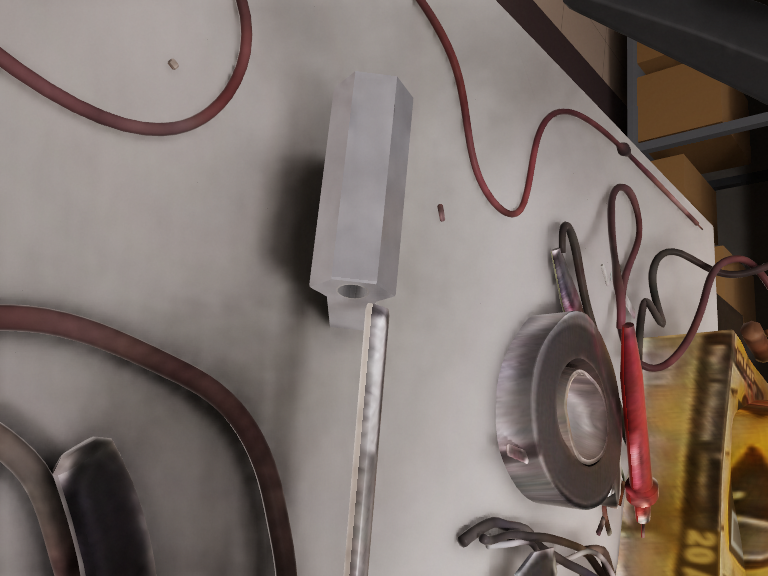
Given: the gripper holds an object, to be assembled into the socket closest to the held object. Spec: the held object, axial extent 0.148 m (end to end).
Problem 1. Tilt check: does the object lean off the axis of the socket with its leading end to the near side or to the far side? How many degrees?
near side, 5°
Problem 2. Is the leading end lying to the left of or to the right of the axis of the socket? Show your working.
Leading end at (377, 303), socket at (352, 291)
Gap along the axis ≈ 1.6 mm
Pushed straight in, it lands at (378, 296)
Its miss has a component of 26.1 px right
Scale that way ≈ 4.26 px/mm
Offset = 26.1 / 4.26 = 6.1 mm
Answer: right
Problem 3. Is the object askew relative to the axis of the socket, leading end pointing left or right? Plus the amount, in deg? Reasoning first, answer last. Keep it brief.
Leading end at (377, 303)
50 mm back along its center line: (359, 524)
If it were straight, that would be at (355, 526)
The difference has a component of 3.3 px right
At about 4.56 px/mm, that's 3.3 / 4.56 = 0.7 mm
Its rear end leans asin(0.7 / 50) = 1° that way, so its leading end points left
Answer: left, 1°
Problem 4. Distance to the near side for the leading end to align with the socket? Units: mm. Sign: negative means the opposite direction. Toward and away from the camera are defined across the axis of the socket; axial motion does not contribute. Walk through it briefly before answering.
Leading end at (377, 303), socket at (352, 291)
Gap along the axis ≈ 1.6 mm
Pushed straight in, it lands at (378, 296)
Its miss has a component of 2.2 px to the far side
Scale that way ≈ 1.1 px/mm
Offset = 2.2 / 1.1 = 2.0 mm
Answer: 2.0
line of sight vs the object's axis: 80°
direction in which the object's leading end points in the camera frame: [0.08, -0.98, 0.19]
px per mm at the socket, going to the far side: 1.1
